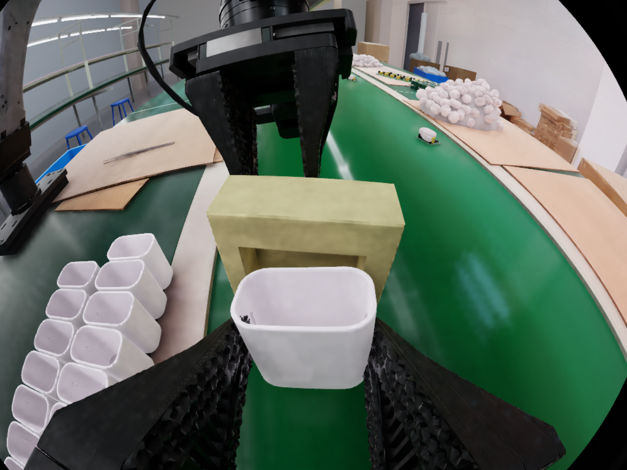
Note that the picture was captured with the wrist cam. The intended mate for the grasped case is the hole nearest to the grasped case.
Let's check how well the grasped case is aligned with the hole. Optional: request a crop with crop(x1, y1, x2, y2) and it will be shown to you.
crop(190, 180, 450, 440)
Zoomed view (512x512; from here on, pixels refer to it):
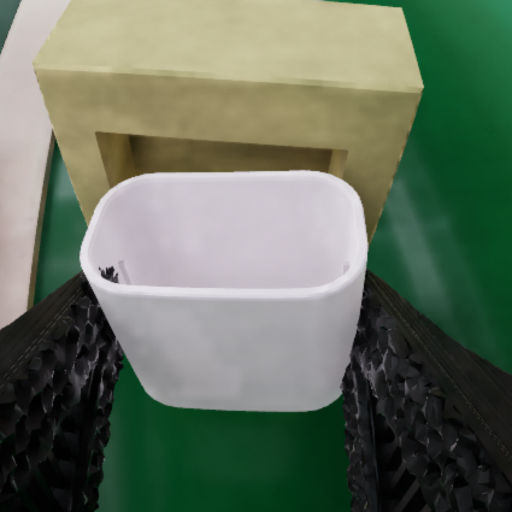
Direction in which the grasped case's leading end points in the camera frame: [0.07, -0.56, 0.83]
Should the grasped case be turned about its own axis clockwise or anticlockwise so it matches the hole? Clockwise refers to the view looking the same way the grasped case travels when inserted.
Clockwise
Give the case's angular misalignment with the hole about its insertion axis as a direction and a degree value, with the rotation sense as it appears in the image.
anticlockwise 6 deg
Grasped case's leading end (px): (240, 249)
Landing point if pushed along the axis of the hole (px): (243, 217)
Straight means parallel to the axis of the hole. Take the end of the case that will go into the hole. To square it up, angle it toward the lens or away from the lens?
Toward the lens
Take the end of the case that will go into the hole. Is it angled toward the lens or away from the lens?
Away from the lens
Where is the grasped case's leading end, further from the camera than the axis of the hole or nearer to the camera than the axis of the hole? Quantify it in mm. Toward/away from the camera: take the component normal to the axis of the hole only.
0.8 mm further
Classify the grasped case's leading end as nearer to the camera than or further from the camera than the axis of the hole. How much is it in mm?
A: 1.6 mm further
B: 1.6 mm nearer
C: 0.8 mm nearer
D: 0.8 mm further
D
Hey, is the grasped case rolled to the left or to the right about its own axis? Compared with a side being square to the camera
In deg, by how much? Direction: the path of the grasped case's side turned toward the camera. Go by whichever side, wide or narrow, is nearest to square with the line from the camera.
9° left
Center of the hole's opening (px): (220, 212)
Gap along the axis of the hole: 7.9 mm
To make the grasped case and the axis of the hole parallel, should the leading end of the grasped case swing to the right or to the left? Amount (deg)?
0°
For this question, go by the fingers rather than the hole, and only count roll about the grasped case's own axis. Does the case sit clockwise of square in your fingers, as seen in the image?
No
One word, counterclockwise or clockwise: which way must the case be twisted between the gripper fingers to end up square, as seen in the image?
clockwise
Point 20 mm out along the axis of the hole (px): (209, 298)
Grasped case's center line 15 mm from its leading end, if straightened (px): (233, 316)
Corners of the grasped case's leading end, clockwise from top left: (131, 172), (332, 168), (327, 306), (172, 305)
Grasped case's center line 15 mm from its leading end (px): (234, 310)
